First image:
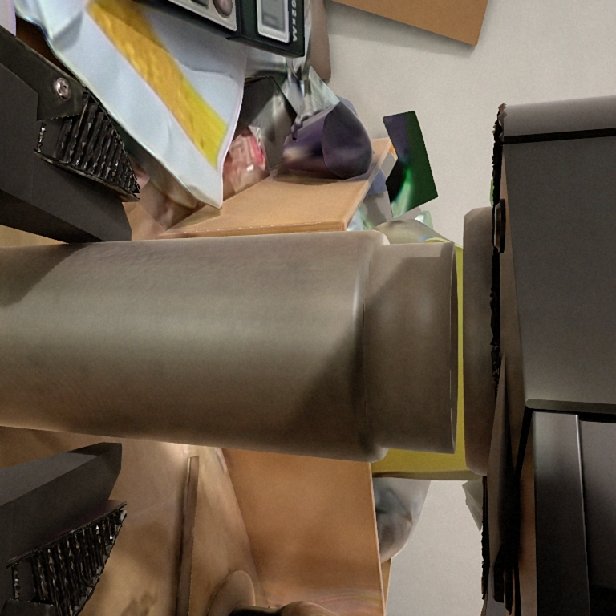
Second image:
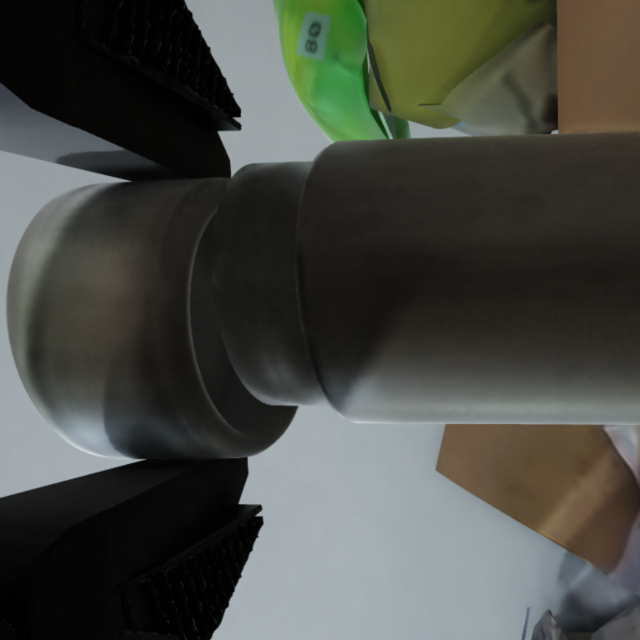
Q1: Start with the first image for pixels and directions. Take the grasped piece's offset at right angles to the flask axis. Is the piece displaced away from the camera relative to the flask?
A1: No
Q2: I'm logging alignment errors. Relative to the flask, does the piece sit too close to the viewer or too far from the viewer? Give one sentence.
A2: It sits too close to the viewer.
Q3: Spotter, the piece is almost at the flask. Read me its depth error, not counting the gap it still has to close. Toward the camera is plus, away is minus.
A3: +7.4 mm
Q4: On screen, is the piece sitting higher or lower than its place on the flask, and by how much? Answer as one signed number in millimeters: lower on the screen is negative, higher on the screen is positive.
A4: +2.5 mm
